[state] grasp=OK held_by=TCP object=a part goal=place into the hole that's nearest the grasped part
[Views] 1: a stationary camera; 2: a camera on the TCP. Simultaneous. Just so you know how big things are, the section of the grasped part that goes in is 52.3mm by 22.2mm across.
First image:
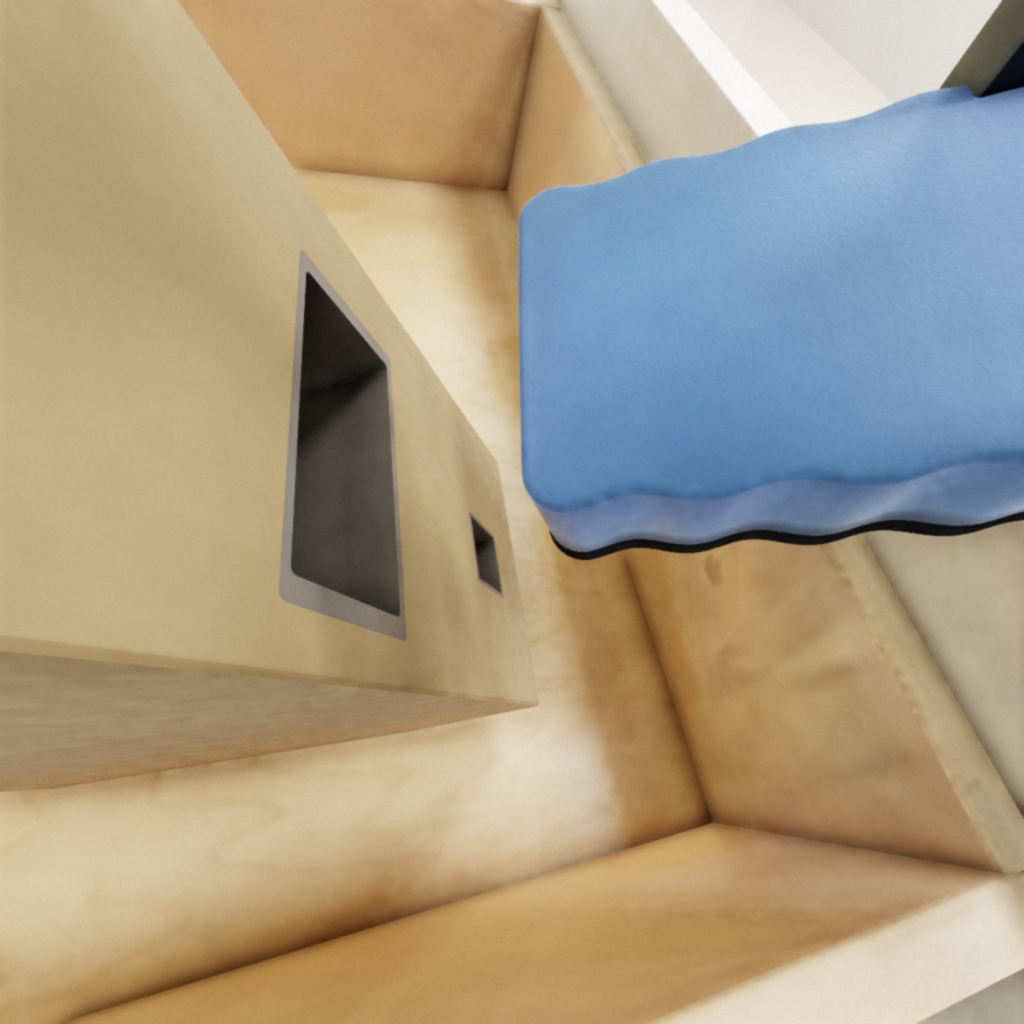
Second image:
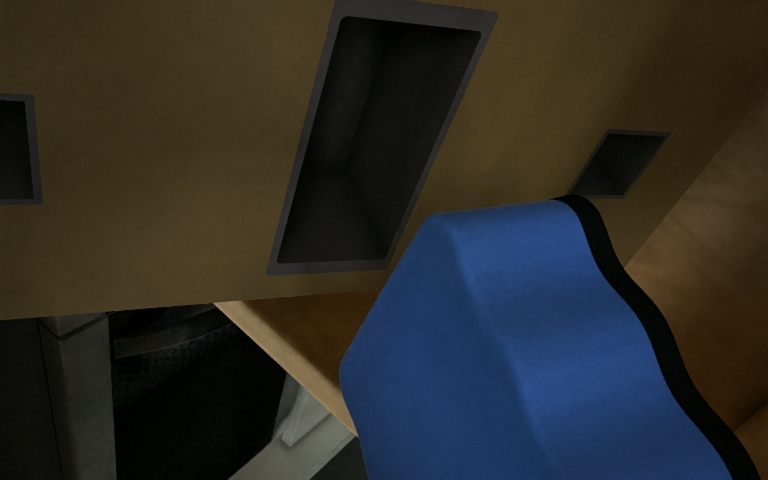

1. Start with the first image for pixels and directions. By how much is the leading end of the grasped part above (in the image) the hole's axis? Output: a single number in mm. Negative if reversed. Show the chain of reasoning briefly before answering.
Leading end at (531, 380), hole at (352, 439)
Gap along the axis ≈ 31.3 mm
Pushed straight in, it lands at (354, 442)
Its miss has a component of 2.8 px down in the image
Scale that way ≈ 6.19 px/mm
Offset = 2.8 / 6.19 = 0.5 mm
Answer: -0.5
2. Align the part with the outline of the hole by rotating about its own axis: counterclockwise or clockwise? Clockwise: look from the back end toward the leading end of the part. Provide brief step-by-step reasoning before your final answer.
Across its leading end, its midline runs from (529, 262) to (535, 528)
Matched to the hole, that would run from (531, 270) to (532, 524)
So it's rolled about 4° counterclockwise
Answer: clockwise
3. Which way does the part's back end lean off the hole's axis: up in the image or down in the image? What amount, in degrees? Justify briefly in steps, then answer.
Leading end at (531, 380)
50 mm back along its center line: (911, 320)
If it were straight, that would be at (891, 255)
The difference has a component of 67.3 px down in the image
At about 7.96 px/mm, that's 67.3 / 7.96 = 8.5 mm
Its back end leans asin(8.5 / 50) = 10° that way, so its leading end points up in the image
Answer: down, 10°
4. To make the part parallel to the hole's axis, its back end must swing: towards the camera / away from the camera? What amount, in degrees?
away, 5°
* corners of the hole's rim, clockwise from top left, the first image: (306, 267), (386, 365), (400, 617), (289, 576)
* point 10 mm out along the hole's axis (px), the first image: (406, 421)
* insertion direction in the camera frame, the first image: [-0.94, 0.27, 0.21]
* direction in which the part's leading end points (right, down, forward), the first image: [-0.97, 0.09, 0.23]
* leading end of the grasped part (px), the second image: (435, 287)
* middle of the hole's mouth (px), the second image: (368, 160)
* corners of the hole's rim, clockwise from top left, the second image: (342, 12), (483, 31), (385, 258), (275, 265)
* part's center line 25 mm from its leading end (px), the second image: (502, 443)
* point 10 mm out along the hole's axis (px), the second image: (386, 196)
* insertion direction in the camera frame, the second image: [-0.34, -0.71, 0.62]
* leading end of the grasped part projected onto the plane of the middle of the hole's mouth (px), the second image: (370, 161)
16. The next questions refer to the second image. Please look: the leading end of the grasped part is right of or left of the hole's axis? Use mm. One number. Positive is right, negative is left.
+0.4
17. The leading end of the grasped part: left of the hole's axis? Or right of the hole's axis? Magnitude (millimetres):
right, 0.4 mm
